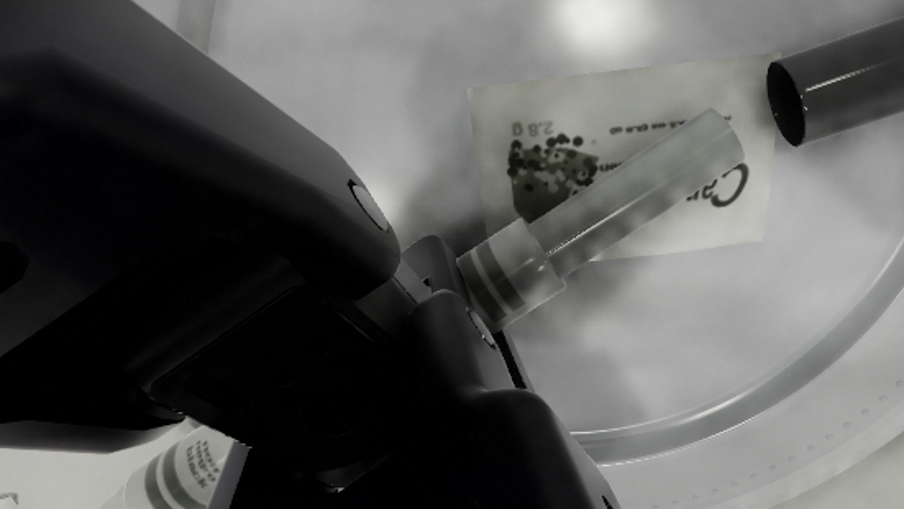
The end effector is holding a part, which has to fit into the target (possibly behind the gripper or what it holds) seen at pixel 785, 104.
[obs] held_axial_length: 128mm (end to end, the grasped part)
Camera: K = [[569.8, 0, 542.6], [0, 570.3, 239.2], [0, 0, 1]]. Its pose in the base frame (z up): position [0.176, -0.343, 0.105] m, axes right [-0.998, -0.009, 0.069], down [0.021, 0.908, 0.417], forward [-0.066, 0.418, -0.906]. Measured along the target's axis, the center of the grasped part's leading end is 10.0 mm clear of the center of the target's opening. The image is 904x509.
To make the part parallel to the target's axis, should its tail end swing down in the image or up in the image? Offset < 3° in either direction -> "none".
up
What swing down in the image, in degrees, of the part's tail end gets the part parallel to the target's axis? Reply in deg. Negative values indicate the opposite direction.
-14
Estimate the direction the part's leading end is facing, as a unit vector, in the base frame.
[-0.84, -0.53, -0.11]
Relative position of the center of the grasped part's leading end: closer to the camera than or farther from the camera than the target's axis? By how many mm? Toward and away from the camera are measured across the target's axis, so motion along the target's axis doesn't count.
farther, 1.9 mm
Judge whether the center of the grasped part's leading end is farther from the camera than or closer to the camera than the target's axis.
farther
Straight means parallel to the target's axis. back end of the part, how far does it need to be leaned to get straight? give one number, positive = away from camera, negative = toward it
+4°
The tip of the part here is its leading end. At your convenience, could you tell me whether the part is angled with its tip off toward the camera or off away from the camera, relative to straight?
Away
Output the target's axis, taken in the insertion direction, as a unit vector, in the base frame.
[-0.94, -0.34, 0.04]
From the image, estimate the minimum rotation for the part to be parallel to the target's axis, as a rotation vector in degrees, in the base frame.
[-3, 8, -12]
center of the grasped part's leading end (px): [724, 135]
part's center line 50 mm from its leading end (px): [477, 294]
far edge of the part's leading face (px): [715, 138]
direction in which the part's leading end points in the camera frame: [0.84, -0.54, -0.07]
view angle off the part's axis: 74°
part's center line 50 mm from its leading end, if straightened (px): [449, 227]
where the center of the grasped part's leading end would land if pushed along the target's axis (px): [783, 115]
